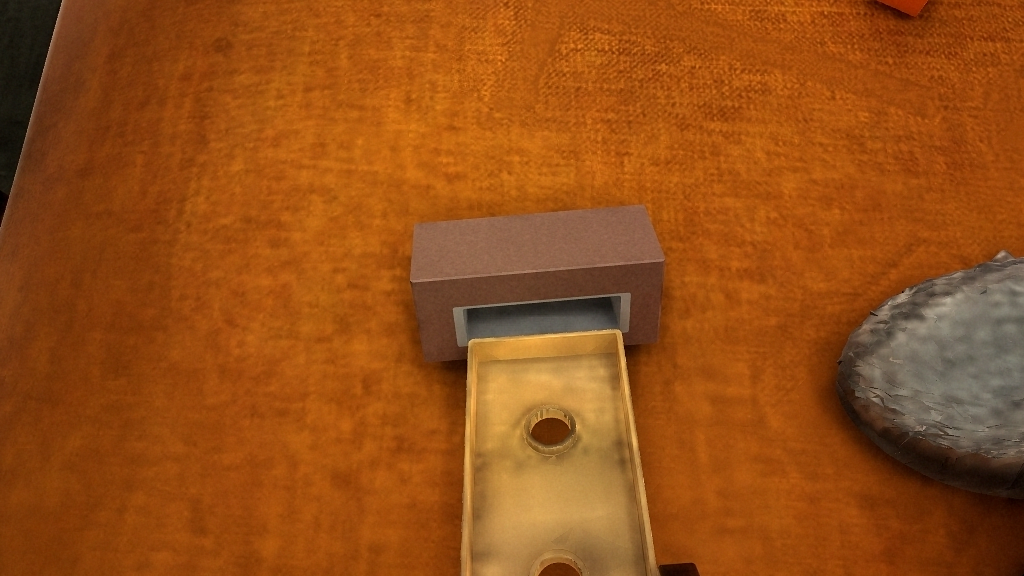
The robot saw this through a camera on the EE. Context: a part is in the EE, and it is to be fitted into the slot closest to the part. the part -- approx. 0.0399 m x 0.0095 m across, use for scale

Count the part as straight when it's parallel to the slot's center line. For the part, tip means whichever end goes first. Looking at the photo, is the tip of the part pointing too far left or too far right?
It's pointing too far right.

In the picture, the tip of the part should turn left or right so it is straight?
left

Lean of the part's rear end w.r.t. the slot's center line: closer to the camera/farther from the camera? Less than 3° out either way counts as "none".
Farther

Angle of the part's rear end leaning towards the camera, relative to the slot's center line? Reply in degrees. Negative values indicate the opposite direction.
-7

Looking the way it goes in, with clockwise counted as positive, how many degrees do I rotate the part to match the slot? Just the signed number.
+2

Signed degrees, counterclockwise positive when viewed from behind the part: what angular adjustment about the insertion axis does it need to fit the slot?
-2

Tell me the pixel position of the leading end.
(545, 345)

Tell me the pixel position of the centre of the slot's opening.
(542, 320)

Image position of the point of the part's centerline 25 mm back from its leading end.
(549, 424)

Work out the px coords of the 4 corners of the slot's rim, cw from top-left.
(462, 309), (621, 295), (619, 330), (466, 344)

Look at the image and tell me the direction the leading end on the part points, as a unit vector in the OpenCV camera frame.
[-0.01, -0.71, 0.70]

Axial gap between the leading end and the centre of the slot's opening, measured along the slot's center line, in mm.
11 mm

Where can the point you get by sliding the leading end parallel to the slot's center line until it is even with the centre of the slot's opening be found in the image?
(541, 319)
